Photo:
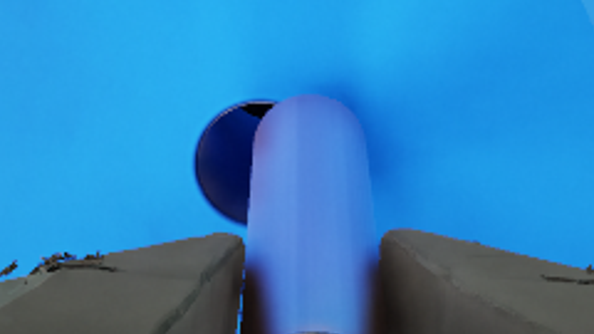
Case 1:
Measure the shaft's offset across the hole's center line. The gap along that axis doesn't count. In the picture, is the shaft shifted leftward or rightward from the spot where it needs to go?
It's shifted rightward.
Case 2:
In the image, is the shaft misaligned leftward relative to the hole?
No
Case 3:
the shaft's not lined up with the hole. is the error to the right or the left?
to the right
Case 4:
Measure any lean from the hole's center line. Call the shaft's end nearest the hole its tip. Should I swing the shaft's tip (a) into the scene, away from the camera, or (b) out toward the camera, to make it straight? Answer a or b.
a
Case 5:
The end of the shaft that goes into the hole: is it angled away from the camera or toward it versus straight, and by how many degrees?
Toward the camera, 6°
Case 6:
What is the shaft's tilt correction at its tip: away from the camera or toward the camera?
The tip needs 6° away from the camera.
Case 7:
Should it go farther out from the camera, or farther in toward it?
Farther out from the camera, 3 mm.
